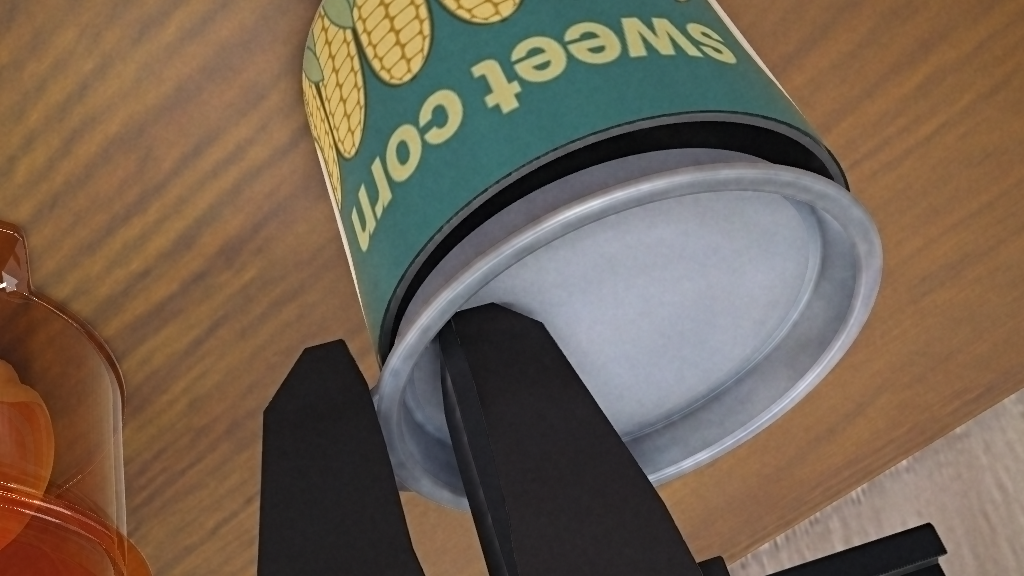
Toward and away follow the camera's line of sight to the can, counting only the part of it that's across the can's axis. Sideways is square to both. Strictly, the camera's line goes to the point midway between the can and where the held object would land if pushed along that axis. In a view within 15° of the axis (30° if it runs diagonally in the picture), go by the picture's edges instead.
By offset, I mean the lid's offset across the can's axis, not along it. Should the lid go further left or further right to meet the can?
right
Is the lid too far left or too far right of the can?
left
